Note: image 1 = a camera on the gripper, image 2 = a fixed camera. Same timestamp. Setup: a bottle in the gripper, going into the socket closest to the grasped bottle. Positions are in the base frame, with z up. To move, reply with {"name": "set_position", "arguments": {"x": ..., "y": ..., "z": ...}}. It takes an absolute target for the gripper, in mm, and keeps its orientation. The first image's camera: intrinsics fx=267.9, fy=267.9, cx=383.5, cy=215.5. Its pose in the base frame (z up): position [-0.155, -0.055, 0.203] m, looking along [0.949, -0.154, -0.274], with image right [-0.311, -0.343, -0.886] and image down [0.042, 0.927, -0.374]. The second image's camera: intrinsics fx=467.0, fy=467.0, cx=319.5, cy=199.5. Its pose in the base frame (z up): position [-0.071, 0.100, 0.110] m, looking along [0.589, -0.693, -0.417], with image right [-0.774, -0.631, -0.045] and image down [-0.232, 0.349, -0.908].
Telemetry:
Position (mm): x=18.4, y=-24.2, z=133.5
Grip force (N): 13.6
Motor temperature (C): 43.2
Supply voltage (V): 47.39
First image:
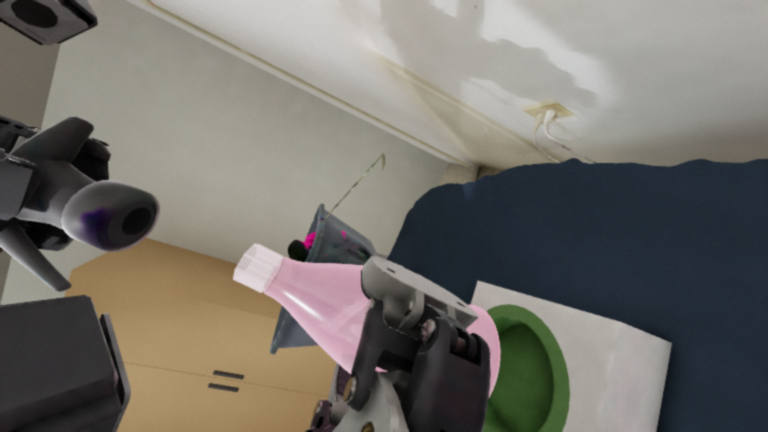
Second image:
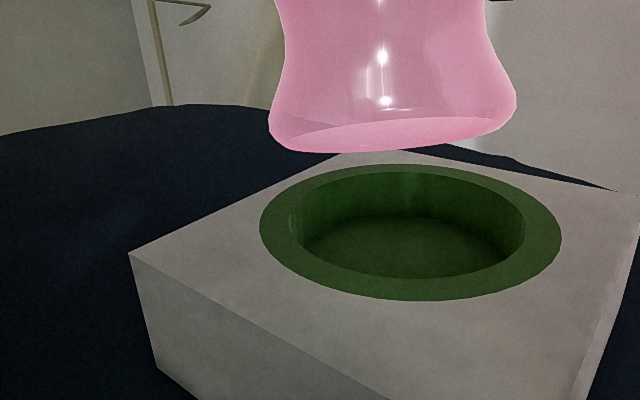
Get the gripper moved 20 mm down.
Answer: {"name": "set_position", "arguments": {"x": 18.4, "y": -24.2, "z": 113.5}}

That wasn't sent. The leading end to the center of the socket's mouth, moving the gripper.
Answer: {"name": "set_position", "arguments": {"x": 13.4, "y": -24.8, "z": 108.2}}
